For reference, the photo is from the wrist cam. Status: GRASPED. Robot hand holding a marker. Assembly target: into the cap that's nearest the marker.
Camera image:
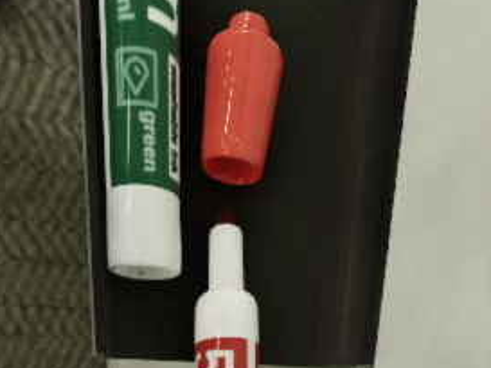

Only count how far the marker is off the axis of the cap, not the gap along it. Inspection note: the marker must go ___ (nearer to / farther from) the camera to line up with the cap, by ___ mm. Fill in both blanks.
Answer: Nearer to, 4.9 mm
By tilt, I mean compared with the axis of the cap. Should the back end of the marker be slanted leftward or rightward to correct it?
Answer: It should be slanted leftward.
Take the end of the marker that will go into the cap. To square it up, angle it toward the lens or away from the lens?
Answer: Toward the lens
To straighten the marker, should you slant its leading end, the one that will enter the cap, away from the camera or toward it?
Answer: toward
